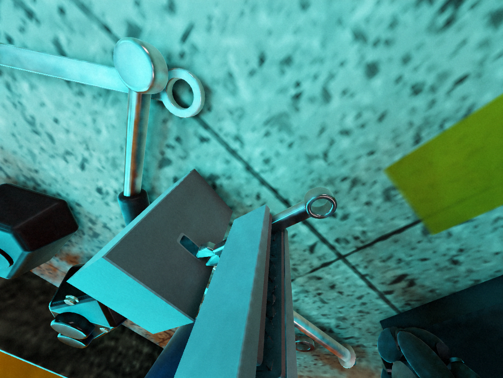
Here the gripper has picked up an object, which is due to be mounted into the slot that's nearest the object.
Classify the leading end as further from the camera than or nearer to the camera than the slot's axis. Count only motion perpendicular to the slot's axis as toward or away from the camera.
further
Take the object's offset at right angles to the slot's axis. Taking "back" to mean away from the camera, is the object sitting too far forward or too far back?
too far back
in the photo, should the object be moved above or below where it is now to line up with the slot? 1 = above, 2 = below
1
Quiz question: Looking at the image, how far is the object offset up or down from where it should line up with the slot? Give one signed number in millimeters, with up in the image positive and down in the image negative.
-9 mm
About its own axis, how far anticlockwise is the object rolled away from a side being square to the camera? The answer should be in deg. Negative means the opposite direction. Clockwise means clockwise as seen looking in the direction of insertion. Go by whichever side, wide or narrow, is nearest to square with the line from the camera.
+35.7
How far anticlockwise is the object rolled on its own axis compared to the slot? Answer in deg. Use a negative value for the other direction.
+0.7
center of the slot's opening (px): (191, 247)
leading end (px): (202, 258)
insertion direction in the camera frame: [-0.80, 0.47, 0.37]
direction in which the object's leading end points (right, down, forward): [-0.80, 0.47, 0.37]
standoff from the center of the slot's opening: 1 mm
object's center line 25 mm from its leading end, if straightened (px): (234, 242)
